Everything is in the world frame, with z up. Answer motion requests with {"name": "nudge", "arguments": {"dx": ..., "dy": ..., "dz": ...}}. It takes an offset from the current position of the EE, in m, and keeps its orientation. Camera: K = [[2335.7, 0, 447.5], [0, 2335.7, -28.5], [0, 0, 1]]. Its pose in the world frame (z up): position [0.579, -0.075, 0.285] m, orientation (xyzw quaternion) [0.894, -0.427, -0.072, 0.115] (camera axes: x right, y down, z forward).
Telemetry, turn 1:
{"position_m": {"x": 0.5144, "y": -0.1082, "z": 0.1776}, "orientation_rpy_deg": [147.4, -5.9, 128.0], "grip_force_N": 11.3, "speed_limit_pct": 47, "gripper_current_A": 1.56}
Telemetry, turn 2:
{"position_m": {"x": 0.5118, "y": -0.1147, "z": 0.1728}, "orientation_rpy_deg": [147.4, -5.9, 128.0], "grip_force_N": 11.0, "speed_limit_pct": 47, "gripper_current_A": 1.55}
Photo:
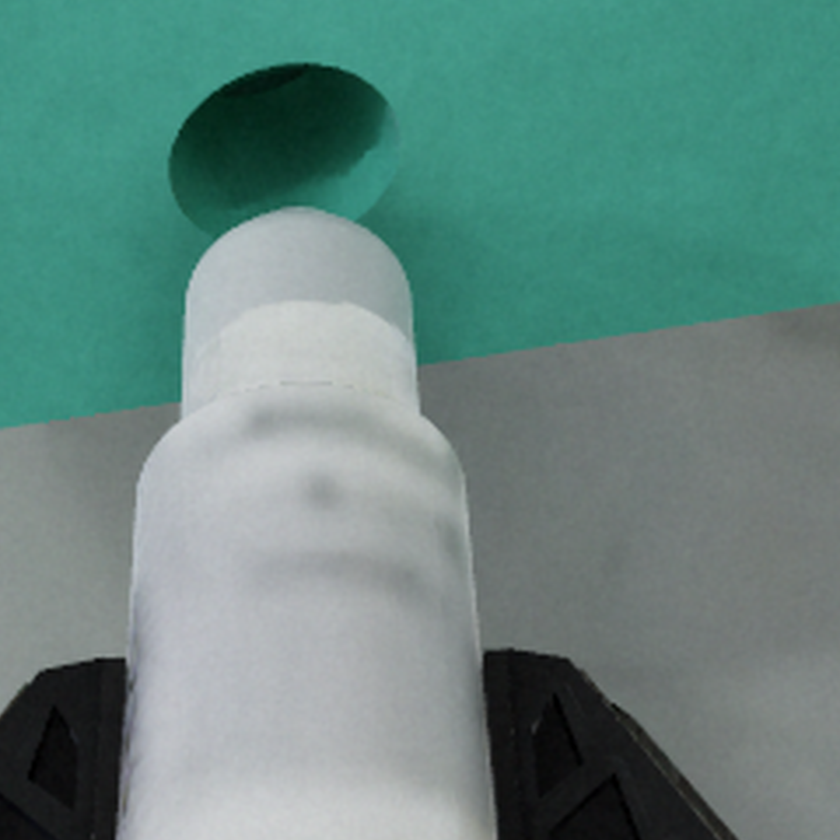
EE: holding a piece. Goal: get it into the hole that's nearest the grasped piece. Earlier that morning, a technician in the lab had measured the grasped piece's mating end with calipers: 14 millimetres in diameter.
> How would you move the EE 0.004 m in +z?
{"name": "nudge", "arguments": {"dx": 0.0000, "dy": 0.0000, "dz": 0.0040}}

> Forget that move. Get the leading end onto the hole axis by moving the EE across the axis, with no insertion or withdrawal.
{"name": "nudge", "arguments": {"dx": 0.0033, "dy": 0.0026, "dz": 0.0015}}
